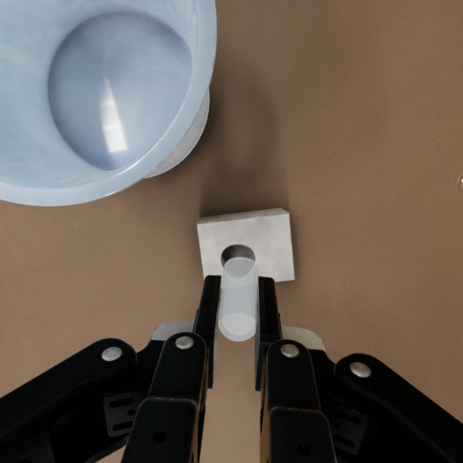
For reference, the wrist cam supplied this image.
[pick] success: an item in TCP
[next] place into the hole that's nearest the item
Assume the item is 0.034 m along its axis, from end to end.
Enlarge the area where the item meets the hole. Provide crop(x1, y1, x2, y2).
crop(190, 220, 310, 340)
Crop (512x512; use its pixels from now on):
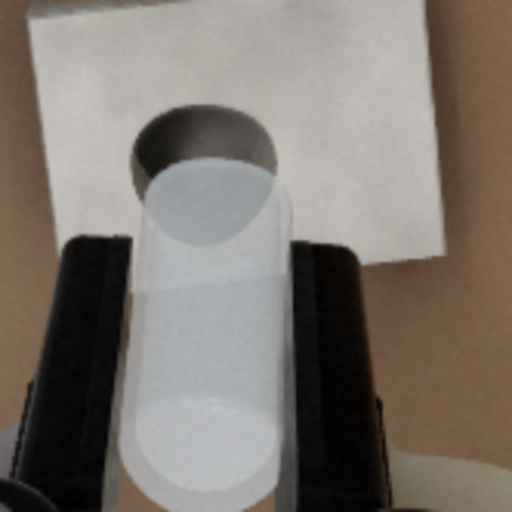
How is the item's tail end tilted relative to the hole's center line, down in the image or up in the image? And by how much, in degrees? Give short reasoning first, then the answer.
Leading end at [217, 214]
30 mm back along its center line: [205, 425]
If it were straight, that would be at [240, 312]
The difference has a component of 123.6 px down in the image
At about 10.91 px/mm, that's 123.6 / 10.91 = 11.3 mm
Its tail end leans asin(11.3 / 30) = 22° that way, so its leading end points up in the image
So: down, 22 degrees
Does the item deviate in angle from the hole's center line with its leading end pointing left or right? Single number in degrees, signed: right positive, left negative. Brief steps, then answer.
Leading end at [217, 214]
30 mm back along its center line: [205, 425]
If it were straight, that would be at [240, 312]
The difference has a component of 32.2 px left
At about 11.47 px/mm, that's 32.2 / 11.47 = 2.8 mm
Its tail end leans asin(2.8 / 30) = 5° that way, so its leading end points right
So: 5
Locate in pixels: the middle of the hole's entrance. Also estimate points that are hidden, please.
[203, 172]
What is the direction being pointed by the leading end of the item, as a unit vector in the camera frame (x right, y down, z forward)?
[0.06, -0.53, 0.85]
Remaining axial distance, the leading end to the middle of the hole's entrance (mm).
Hard to tell from nearly end-on: roughly 4 to 22 mm. A look from the side would help.
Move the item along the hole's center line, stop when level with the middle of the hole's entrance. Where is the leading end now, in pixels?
[208, 176]
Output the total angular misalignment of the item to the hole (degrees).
23 degrees
